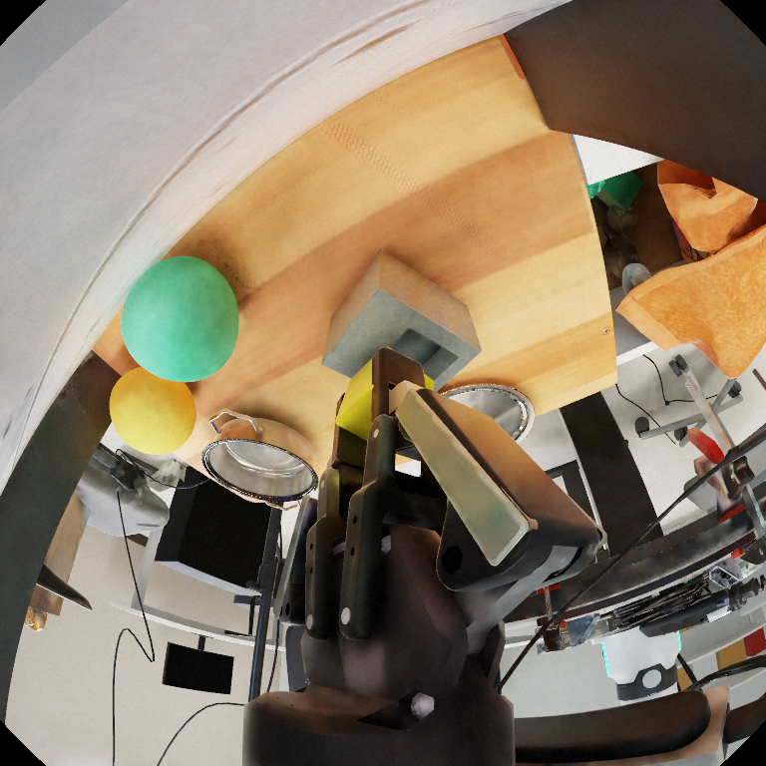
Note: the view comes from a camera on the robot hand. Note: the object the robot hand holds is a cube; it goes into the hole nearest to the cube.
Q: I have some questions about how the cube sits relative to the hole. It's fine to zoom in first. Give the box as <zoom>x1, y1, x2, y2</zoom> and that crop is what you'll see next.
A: <zoom>270, 260, 510, 500</zoom>
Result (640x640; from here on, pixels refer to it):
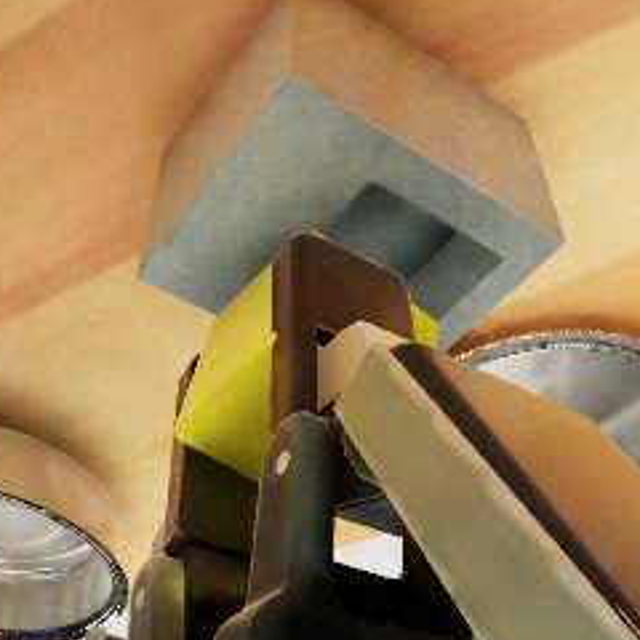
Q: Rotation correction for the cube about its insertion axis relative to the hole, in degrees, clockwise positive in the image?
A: -3.2
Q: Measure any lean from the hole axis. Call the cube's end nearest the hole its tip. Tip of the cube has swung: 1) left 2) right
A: 2
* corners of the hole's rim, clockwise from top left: (370, 179), (505, 258), (401, 355), (270, 290)
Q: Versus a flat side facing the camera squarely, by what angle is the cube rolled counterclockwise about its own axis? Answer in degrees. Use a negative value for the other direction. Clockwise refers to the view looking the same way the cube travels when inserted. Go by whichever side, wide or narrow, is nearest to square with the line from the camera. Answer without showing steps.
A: -28.7
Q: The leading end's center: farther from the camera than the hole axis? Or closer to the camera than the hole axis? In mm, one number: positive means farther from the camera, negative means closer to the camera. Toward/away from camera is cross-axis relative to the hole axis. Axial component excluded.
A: 2.8
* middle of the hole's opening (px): (387, 274)
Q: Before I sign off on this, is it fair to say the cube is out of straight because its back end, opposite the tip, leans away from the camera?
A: No
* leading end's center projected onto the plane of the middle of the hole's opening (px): (322, 289)
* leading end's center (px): (323, 321)
